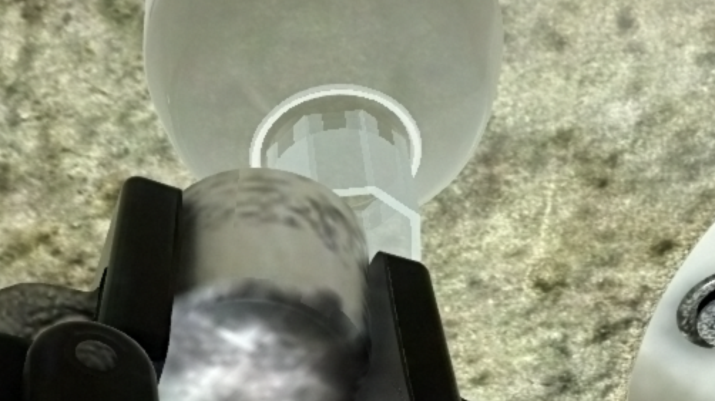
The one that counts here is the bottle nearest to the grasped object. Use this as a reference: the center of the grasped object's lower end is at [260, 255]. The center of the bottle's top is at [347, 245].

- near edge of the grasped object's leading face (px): [249, 167]
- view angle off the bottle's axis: 42°
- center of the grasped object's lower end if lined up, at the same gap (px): [357, 323]
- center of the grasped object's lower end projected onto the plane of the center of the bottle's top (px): [256, 178]
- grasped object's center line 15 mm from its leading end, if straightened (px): [264, 336]

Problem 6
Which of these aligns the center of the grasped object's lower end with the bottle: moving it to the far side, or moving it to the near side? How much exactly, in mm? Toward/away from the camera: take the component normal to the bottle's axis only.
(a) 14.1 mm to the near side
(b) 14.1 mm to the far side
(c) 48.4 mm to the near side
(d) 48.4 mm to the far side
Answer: b

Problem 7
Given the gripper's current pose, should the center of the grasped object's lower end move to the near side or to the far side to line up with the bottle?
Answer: far side

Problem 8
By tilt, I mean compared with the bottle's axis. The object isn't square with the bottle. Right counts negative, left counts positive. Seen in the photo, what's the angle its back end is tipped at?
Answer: 4°

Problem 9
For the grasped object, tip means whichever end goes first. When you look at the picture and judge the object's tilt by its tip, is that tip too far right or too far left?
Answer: The tip is too far right.

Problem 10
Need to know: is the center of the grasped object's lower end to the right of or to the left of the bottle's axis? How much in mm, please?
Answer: 12.2 mm left

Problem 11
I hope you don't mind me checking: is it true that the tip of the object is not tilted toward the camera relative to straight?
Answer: Yes

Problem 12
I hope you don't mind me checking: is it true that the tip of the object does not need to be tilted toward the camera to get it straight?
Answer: No
